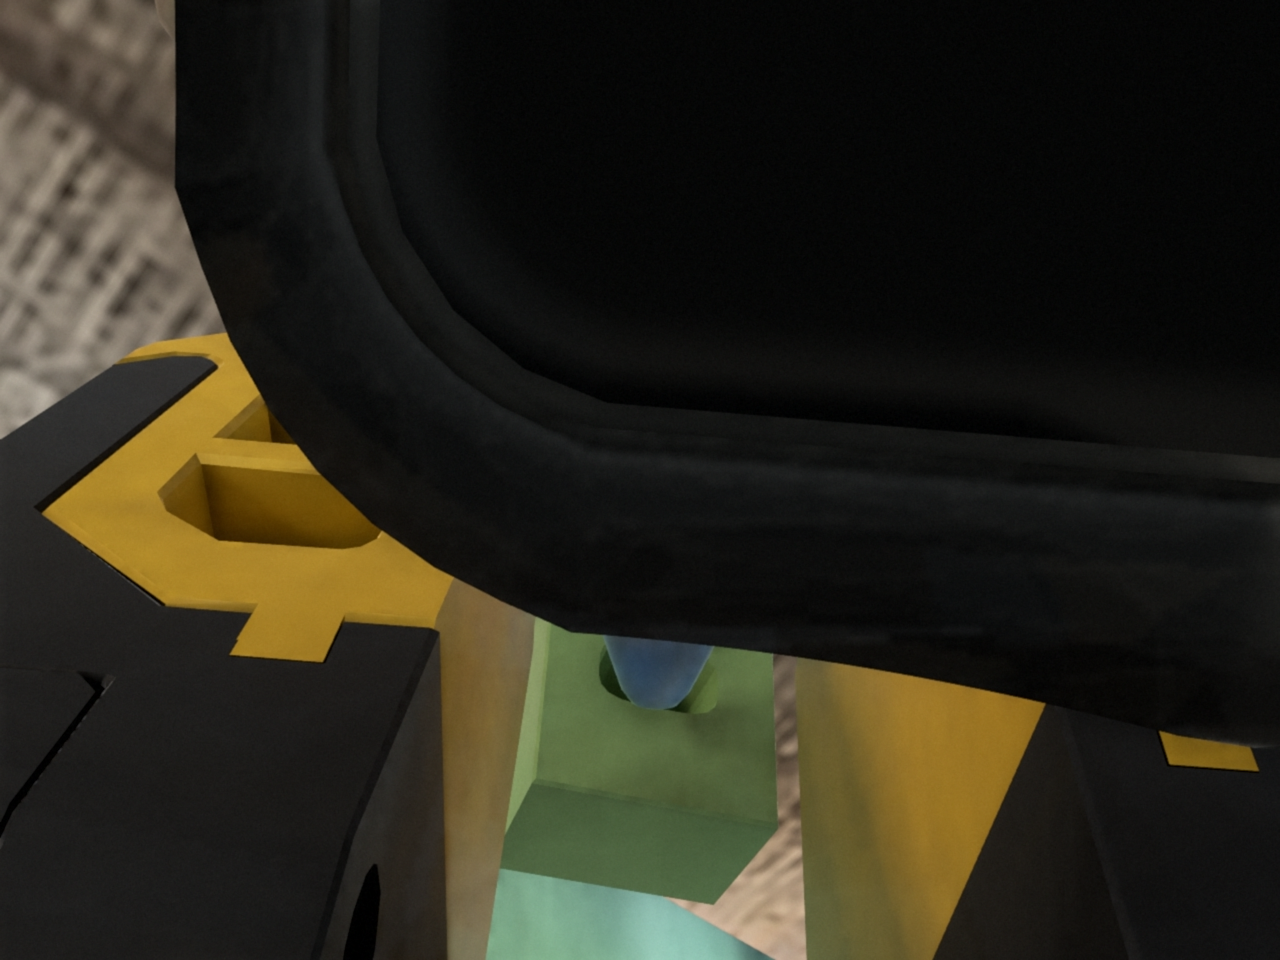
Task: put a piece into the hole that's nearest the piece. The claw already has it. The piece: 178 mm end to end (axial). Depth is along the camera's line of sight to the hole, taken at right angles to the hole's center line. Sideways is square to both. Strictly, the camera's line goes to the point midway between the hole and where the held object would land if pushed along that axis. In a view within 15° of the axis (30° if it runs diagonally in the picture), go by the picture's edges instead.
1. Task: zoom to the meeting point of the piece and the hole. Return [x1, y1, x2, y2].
[490, 610, 750, 870]
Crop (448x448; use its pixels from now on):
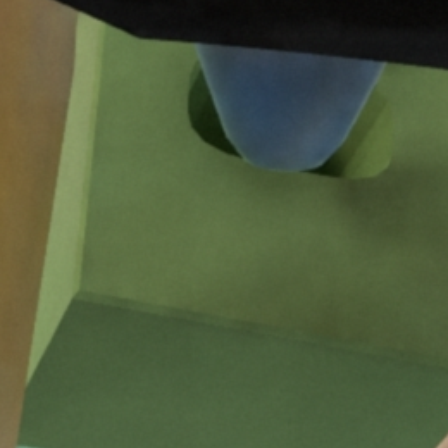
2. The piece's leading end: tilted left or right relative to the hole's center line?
Right
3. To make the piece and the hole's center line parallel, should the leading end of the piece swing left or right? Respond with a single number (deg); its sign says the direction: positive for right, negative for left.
-15
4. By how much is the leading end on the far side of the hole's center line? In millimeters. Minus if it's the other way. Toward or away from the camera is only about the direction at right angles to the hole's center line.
-6.4
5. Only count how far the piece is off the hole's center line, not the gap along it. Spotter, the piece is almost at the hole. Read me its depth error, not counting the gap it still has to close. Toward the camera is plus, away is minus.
+6.4 mm
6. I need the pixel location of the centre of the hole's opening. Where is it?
(291, 114)
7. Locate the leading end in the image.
(282, 155)
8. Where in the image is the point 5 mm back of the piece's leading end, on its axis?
(286, 106)
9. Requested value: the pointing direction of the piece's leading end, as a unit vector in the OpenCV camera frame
[-0.04, 0.70, 0.72]
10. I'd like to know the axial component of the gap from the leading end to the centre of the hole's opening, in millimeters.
4.5 mm
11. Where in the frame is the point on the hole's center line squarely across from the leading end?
(313, 77)
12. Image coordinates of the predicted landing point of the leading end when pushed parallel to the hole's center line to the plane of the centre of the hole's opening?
(260, 191)
